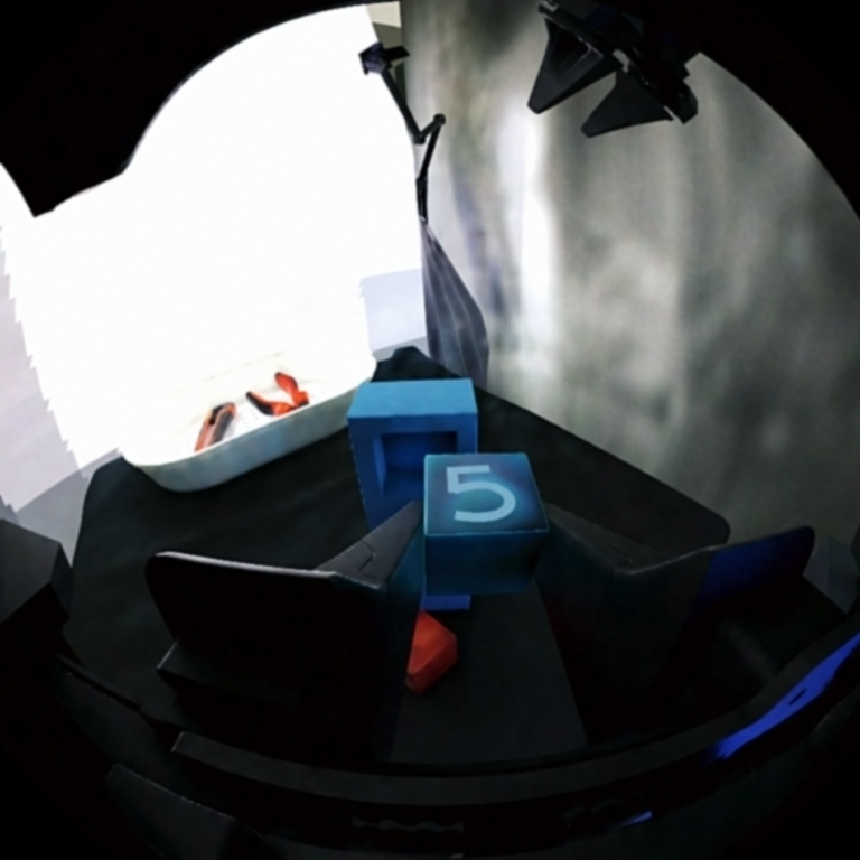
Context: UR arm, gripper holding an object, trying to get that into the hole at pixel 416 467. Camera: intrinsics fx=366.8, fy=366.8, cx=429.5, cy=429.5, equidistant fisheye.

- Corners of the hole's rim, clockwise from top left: [371, 433], [457, 430], [458, 496], [381, 497]
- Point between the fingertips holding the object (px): [468, 517]
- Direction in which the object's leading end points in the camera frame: [-0.01, -0.58, 0.82]
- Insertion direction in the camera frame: [0.02, -0.52, 0.85]
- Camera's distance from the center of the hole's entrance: 14.5 cm
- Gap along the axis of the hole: 26.7 mm
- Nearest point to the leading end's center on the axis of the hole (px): [413, 514]
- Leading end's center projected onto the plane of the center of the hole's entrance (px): [467, 443]
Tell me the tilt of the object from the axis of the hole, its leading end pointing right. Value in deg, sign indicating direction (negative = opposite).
-1
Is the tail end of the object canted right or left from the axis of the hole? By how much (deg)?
Right, 1 degree
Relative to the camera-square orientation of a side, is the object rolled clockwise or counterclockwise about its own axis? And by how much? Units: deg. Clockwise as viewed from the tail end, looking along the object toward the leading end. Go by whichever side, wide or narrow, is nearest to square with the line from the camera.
Clockwise, 10 degrees
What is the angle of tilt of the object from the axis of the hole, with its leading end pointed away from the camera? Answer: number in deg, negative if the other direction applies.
-4
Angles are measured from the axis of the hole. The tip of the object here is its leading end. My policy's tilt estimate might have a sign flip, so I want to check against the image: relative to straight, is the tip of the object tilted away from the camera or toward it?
The tip is tilted toward the camera.
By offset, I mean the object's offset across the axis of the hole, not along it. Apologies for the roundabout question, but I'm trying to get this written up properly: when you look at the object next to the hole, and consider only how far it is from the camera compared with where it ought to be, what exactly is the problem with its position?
It's too close to the camera
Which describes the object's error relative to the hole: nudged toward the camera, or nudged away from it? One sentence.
It's nudged toward the camera.
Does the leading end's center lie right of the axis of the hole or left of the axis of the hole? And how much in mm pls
Right, 19.6 mm
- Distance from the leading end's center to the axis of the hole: 22.4 mm
